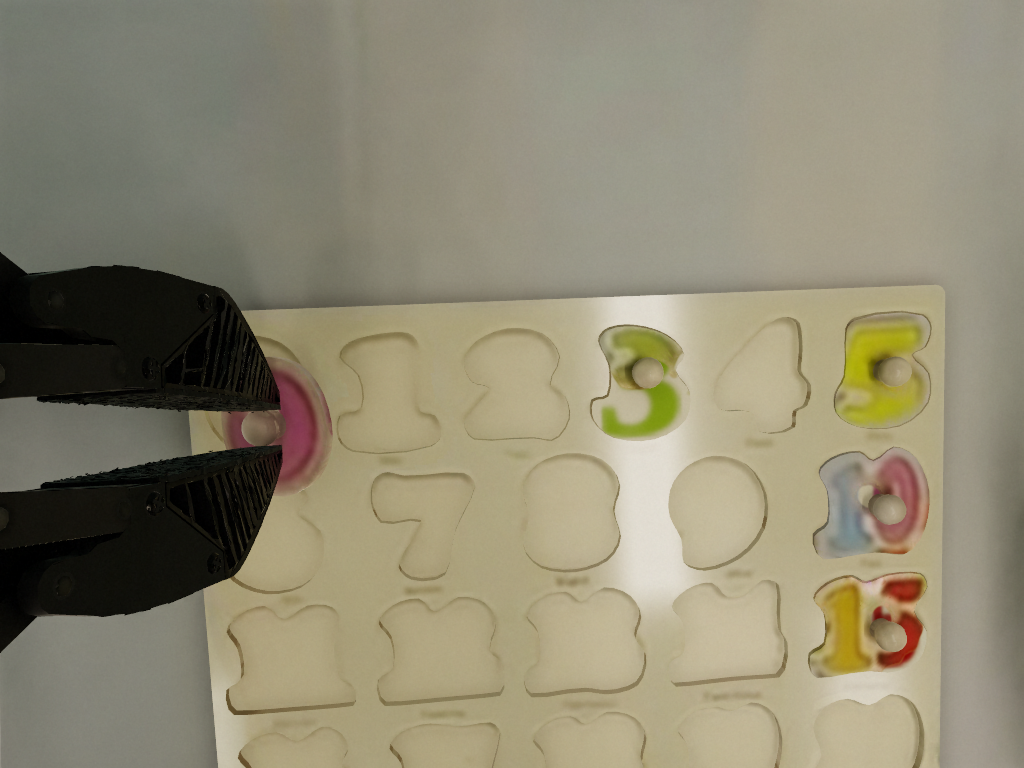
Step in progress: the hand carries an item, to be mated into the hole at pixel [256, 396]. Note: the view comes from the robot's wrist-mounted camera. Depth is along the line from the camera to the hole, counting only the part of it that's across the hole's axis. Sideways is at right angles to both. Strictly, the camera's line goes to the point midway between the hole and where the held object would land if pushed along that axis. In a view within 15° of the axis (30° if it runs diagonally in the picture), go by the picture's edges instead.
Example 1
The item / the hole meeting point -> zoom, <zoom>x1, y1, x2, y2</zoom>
<zoom>160, 230, 510, 580</zoom>
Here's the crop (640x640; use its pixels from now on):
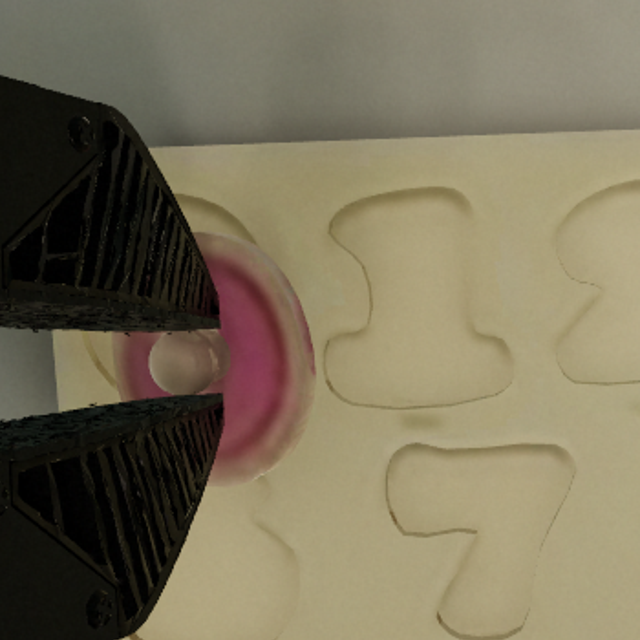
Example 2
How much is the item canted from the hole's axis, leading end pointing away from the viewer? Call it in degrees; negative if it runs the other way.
-18.1
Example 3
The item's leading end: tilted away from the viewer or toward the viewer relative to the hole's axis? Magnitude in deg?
18.1° toward
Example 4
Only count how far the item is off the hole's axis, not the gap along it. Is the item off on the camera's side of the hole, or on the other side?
the camera's side
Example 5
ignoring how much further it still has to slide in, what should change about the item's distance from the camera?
make it farther
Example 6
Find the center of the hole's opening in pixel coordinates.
[175, 303]
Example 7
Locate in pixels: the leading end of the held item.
[214, 358]
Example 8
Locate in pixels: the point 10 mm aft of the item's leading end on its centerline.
[176, 368]
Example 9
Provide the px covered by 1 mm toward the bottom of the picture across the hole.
4.9
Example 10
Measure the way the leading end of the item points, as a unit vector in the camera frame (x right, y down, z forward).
[0.28, -0.10, 0.95]
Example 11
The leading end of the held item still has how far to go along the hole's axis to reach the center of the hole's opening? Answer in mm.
35.6 mm
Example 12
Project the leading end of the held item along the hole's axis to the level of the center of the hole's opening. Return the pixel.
[269, 332]
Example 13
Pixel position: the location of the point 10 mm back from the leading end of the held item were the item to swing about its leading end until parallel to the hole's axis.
[194, 367]
